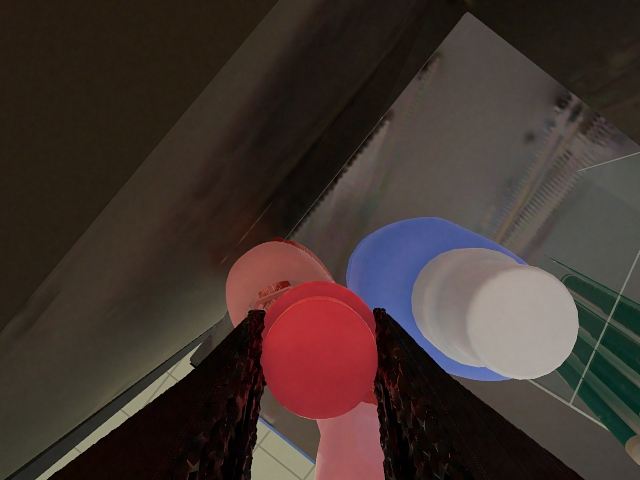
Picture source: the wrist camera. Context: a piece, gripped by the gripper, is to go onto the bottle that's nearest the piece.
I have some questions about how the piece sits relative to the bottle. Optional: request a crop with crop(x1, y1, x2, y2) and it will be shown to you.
crop(180, 200, 410, 430)
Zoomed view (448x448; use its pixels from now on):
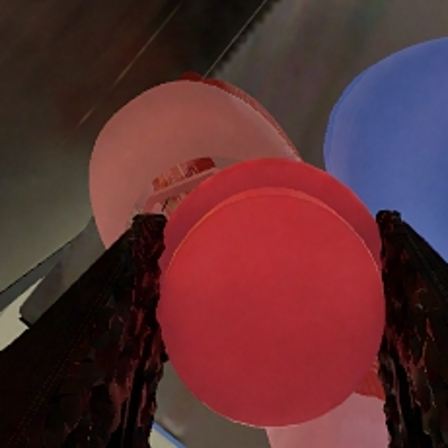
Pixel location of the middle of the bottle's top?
[210, 261]
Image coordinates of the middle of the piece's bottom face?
[271, 268]
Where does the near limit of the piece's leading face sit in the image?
[286, 158]
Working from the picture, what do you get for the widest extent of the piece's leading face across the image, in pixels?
227
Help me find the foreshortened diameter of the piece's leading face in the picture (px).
218
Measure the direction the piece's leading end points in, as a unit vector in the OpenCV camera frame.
[-0.01, 0.12, 0.99]
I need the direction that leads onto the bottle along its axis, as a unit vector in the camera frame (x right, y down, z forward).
[-0.01, 0.03, 1.00]
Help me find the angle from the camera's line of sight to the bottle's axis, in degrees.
16
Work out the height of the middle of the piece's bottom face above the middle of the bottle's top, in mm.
5
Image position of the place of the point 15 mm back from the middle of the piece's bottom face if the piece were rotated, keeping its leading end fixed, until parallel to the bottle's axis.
[272, 298]
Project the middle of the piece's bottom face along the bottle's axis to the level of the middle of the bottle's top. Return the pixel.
[271, 260]
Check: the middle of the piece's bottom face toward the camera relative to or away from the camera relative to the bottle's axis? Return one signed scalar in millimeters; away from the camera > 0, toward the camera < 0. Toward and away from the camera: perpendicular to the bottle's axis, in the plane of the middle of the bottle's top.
-2
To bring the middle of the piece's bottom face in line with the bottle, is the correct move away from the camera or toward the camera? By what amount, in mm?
2 mm away
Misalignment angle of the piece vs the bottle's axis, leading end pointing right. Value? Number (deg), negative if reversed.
1
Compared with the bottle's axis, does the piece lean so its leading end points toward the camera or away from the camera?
away
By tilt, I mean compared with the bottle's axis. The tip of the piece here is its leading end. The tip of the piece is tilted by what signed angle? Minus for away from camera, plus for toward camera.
-5°
